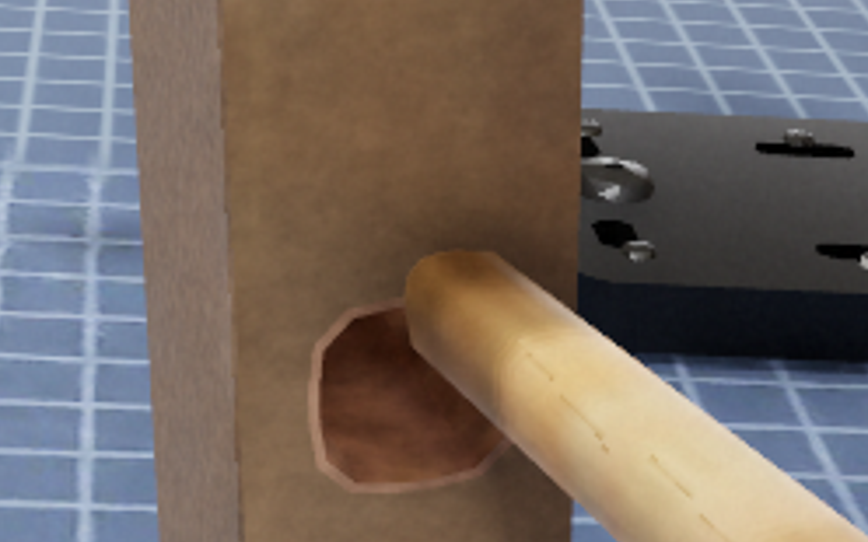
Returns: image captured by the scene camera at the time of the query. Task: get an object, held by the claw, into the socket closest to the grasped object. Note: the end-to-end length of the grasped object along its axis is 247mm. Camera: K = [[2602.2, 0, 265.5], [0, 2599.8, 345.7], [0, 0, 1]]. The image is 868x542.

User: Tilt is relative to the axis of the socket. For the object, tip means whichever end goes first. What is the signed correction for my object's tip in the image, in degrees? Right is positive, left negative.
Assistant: 2°
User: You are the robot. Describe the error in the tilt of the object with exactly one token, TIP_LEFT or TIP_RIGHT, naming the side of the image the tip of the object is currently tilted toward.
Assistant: TIP_LEFT
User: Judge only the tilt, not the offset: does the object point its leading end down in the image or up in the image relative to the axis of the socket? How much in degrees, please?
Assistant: Down, 9°
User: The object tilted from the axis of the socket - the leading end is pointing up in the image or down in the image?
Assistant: Down
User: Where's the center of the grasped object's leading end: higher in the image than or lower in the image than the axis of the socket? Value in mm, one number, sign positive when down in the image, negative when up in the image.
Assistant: -7.9
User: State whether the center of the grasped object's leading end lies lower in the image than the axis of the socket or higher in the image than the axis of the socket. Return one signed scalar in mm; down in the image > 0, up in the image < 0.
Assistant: -7.9
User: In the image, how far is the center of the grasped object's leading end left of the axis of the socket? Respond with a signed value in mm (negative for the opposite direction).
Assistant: -1.3
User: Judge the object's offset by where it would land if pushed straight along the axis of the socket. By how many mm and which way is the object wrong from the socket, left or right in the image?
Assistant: 1.3 mm right
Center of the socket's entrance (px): (415, 394)
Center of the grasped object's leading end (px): (445, 293)
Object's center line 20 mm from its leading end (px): (553, 384)
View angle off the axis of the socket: 30°
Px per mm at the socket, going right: 15.1
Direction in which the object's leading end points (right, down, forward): [-0.23, -0.27, 0.93]
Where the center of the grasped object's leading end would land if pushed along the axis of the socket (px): (437, 281)
